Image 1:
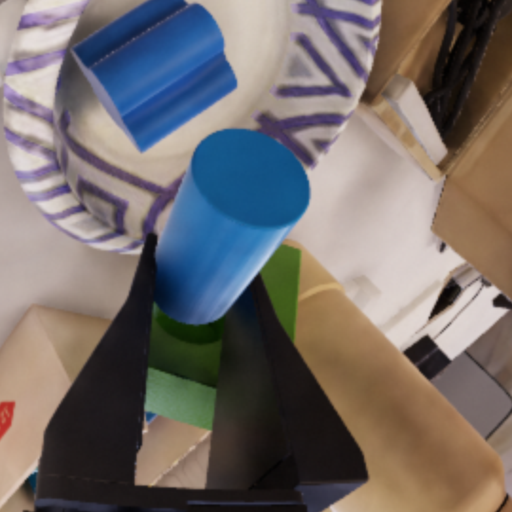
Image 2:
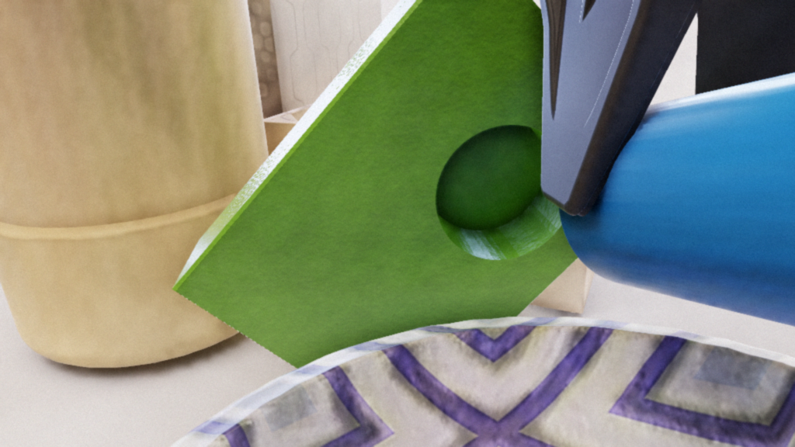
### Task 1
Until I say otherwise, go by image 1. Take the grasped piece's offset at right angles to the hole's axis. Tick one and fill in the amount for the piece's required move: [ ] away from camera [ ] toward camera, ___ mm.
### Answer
Away from camera, 15.2 mm
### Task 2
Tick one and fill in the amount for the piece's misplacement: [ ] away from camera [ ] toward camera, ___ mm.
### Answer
Toward camera, 15.2 mm
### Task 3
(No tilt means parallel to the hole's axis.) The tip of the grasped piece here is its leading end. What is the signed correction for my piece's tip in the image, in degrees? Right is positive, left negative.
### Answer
6°
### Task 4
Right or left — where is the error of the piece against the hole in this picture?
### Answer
Left
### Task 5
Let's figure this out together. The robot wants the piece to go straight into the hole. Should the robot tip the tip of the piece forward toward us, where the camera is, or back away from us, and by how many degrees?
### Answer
Forward toward us, 19 degrees.
